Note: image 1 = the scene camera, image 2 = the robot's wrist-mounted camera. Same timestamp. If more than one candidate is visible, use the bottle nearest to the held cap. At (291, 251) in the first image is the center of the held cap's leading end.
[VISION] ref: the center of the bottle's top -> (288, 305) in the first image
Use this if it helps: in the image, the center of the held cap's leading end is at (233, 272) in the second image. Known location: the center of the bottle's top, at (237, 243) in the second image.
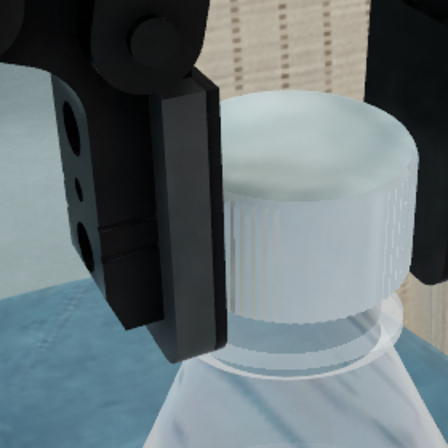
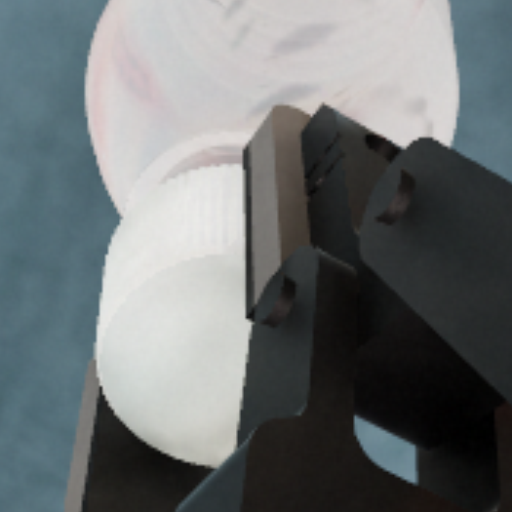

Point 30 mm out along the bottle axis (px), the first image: (282, 102)
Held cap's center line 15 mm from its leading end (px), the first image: (293, 157)
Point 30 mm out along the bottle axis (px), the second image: (208, 375)
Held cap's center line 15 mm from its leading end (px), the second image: (233, 350)
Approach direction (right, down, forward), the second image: [0.08, -0.27, 0.96]
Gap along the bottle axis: 8.3 mm
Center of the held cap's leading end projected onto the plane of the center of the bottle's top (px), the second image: (240, 240)
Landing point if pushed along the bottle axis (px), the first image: (292, 304)
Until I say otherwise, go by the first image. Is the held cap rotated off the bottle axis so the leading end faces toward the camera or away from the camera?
Away
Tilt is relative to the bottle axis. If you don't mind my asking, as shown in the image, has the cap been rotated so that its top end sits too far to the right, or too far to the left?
Its top end sits 2° too far to the right.
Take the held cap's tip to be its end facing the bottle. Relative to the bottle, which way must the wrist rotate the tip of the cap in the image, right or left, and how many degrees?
Right, 2 degrees
